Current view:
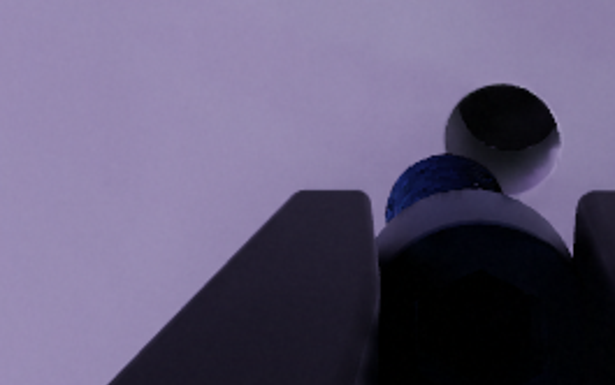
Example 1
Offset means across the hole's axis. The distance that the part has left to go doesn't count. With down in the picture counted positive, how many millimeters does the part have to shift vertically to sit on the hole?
1.6 mm

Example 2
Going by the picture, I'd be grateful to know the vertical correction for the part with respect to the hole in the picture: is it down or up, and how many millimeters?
Down, 1.6 mm

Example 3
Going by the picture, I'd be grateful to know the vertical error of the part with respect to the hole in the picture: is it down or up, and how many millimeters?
Up, 1.6 mm

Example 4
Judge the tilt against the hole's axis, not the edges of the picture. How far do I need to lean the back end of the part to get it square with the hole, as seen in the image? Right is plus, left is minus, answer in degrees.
-8°

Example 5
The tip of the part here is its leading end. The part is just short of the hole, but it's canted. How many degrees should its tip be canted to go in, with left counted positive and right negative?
-8°

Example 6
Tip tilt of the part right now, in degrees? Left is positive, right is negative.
+8°

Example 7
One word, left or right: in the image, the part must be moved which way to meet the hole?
right

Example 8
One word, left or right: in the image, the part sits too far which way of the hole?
left

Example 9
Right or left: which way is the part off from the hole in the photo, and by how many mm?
Left, 2.6 mm

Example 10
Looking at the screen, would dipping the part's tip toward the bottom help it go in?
No

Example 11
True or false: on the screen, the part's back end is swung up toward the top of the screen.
True
